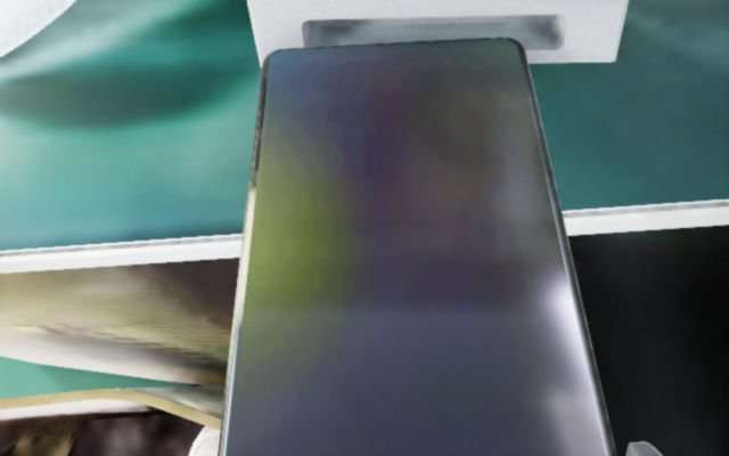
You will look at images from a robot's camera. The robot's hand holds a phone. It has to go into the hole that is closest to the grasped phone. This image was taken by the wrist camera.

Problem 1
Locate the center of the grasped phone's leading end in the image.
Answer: (392, 53)
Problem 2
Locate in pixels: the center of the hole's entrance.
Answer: (431, 35)
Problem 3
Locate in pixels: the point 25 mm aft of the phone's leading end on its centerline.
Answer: (395, 117)
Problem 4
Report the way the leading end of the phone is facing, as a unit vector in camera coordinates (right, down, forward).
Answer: [-0.01, -0.80, 0.59]
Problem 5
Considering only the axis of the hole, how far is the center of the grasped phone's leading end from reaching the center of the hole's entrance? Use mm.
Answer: 3 mm
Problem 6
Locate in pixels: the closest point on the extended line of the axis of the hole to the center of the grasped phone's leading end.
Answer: (431, 41)
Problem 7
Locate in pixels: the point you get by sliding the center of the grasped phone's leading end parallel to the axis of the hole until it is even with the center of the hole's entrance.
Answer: (393, 46)
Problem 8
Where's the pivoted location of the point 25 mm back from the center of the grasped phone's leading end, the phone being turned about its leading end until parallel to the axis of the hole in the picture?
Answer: (387, 107)
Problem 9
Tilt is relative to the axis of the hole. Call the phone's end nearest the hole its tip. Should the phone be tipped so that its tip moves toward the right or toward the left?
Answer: Its tip should move toward the right.
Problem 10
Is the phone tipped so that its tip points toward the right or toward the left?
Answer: Its tip points toward the left.
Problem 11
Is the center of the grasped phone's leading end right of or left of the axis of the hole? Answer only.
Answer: left
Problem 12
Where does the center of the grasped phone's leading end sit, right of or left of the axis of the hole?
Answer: left
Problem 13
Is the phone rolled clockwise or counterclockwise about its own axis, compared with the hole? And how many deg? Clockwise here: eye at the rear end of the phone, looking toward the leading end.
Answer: 1.0° clockwise
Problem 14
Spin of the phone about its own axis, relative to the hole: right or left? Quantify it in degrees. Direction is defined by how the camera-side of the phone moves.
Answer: 1.0° right
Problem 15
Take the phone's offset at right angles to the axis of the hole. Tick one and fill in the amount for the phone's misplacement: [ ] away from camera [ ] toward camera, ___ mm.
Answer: Away from camera, 4 mm
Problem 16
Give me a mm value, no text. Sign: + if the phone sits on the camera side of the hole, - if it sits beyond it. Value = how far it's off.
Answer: -4
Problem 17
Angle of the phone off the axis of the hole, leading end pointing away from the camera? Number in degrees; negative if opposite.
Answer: -7.3
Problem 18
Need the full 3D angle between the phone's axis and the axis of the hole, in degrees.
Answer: 8.7
